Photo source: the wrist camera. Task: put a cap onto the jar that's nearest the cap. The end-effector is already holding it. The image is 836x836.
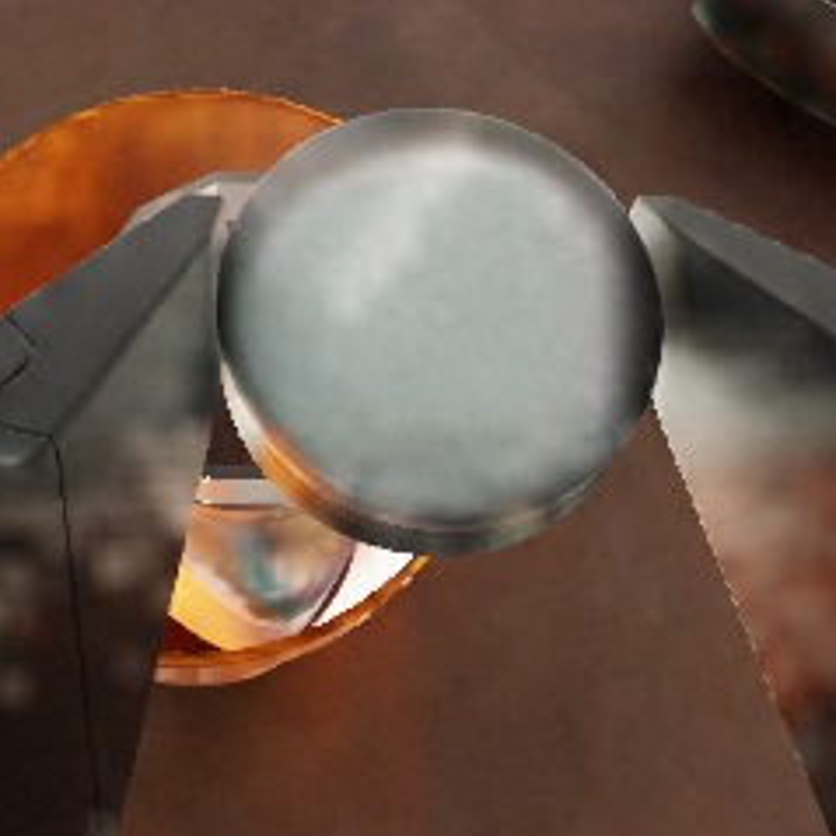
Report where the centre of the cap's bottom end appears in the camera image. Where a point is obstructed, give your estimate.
[426, 341]
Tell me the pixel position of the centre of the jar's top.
[253, 313]
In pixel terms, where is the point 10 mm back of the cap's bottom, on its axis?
[437, 300]
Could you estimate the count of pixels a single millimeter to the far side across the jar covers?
8.7
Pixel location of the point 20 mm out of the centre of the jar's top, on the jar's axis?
[260, 222]
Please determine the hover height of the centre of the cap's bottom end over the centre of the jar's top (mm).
4.2
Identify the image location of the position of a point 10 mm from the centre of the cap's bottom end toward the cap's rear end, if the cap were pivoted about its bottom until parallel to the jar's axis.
[444, 300]
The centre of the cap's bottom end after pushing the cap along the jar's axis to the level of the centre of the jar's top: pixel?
[420, 357]
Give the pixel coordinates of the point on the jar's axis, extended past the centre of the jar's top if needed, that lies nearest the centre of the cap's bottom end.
[254, 296]
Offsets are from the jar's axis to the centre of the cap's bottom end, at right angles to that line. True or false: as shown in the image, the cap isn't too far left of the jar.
True
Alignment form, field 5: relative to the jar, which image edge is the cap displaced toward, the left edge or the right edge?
Right edge
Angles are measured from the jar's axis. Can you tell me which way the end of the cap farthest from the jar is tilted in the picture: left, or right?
Left
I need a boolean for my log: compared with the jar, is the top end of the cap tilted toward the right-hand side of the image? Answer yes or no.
no
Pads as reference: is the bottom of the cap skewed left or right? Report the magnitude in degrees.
0.6° left
